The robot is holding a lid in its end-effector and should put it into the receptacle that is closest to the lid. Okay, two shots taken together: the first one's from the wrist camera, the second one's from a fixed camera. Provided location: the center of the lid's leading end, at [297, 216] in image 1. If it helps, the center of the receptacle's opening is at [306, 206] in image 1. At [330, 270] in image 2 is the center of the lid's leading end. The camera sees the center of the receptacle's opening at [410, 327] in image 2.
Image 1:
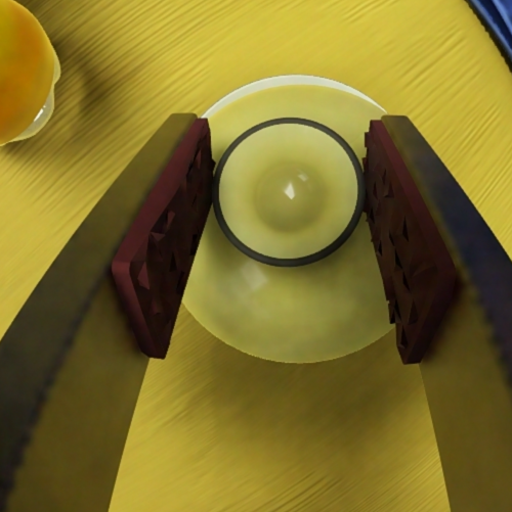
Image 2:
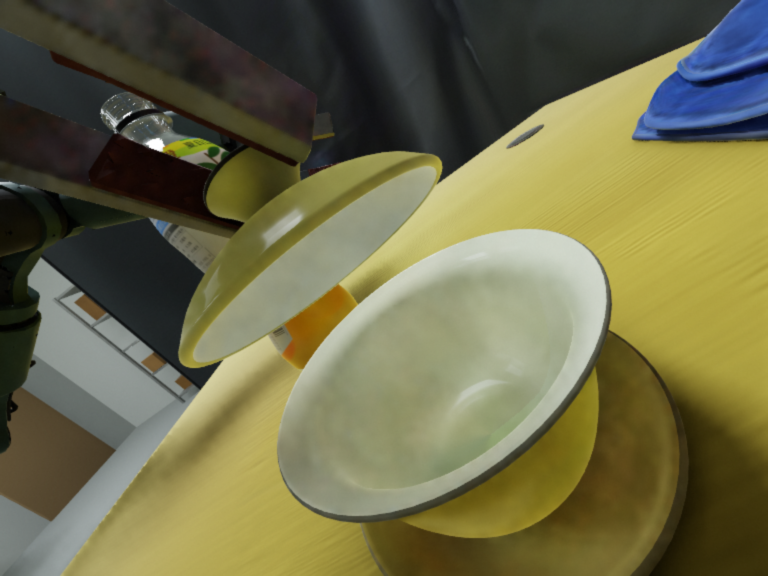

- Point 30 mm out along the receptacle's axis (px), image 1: [334, 206]
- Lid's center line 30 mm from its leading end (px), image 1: [287, 189]
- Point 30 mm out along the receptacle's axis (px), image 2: [342, 239]
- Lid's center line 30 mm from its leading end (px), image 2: [257, 182]
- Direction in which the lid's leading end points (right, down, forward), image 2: [0.64, 0.77, 0.00]
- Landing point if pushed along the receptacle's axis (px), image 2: [385, 337]
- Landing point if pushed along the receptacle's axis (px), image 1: [281, 214]

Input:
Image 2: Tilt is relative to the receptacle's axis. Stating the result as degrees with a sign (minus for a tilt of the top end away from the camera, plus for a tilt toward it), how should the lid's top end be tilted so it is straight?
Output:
+19°

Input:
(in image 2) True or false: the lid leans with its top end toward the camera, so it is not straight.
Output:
False

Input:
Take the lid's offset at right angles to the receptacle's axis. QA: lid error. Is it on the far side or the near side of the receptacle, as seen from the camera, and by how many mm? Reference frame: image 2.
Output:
Far side, 4.7 mm

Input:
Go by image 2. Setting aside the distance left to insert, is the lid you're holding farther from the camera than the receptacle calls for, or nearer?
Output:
Farther

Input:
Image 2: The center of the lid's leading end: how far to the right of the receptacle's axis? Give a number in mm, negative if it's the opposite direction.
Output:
-7.3

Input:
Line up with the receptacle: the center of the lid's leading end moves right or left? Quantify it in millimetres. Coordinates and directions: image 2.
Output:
Right, 7.3 mm

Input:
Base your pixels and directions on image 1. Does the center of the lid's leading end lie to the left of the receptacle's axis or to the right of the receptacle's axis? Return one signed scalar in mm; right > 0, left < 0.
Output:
-8.3

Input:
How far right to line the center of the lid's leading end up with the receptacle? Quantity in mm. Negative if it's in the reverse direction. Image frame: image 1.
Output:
8.3

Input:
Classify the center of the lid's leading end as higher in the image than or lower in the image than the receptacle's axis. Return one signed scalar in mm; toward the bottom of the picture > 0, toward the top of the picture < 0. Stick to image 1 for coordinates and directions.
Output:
2.5

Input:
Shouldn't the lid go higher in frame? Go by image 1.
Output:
Yes
